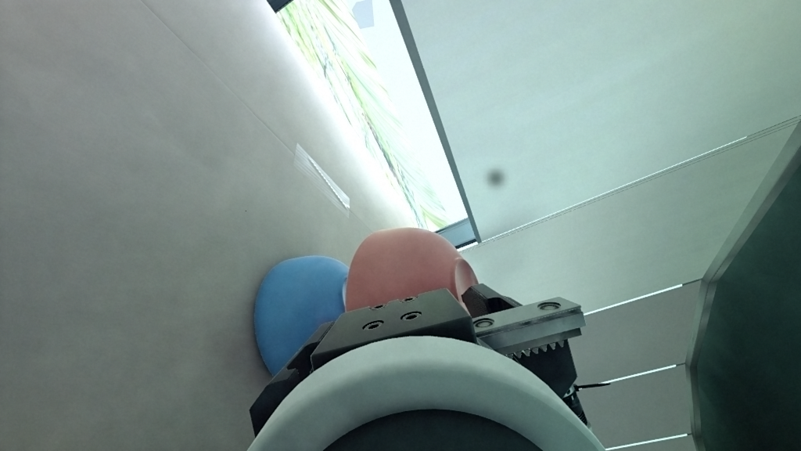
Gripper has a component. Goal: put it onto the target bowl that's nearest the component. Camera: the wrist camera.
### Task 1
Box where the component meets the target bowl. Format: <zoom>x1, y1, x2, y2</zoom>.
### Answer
<zoom>260, 181, 530, 451</zoom>
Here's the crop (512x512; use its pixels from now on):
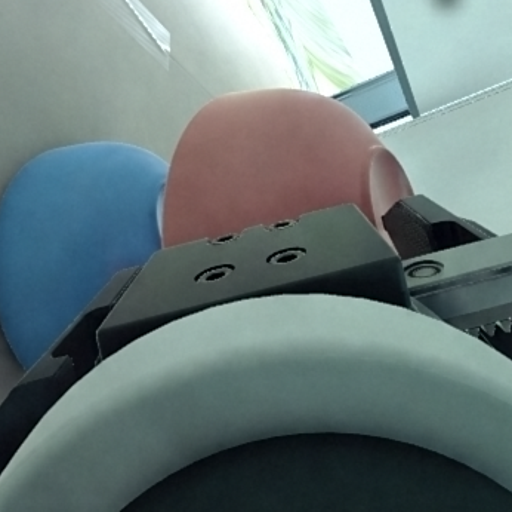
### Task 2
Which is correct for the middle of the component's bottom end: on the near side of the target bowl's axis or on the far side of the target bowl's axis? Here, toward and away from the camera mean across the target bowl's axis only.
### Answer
near side
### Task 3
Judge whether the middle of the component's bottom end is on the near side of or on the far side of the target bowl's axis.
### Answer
near side
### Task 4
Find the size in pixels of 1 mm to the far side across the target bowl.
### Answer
0.9
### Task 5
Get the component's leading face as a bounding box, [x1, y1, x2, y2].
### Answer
[159, 93, 345, 426]
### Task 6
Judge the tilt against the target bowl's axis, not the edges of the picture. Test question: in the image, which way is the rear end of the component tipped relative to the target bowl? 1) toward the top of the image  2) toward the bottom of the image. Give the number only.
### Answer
2
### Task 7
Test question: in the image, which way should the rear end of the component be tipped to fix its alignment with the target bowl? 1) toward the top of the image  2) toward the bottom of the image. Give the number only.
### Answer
1
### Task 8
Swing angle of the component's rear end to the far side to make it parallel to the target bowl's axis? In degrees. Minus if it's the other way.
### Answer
16
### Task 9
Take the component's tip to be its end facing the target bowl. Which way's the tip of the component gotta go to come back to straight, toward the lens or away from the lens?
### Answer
Toward
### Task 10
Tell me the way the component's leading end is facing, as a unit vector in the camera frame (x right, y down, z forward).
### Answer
[-0.81, 0.31, 0.50]
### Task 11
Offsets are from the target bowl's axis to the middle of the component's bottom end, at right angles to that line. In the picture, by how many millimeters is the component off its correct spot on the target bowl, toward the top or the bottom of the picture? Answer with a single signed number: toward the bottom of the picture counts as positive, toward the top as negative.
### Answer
+18.6 mm
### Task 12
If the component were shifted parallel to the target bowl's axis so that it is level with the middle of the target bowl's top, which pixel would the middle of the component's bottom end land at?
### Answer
(171, 274)
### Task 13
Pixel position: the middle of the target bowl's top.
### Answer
(184, 227)
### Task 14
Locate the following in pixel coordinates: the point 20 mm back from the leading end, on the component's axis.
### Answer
(313, 230)
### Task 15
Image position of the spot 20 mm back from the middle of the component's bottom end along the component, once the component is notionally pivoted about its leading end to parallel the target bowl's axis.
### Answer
(315, 222)
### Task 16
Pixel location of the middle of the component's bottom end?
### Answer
(273, 237)
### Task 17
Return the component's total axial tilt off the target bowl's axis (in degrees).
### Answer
17
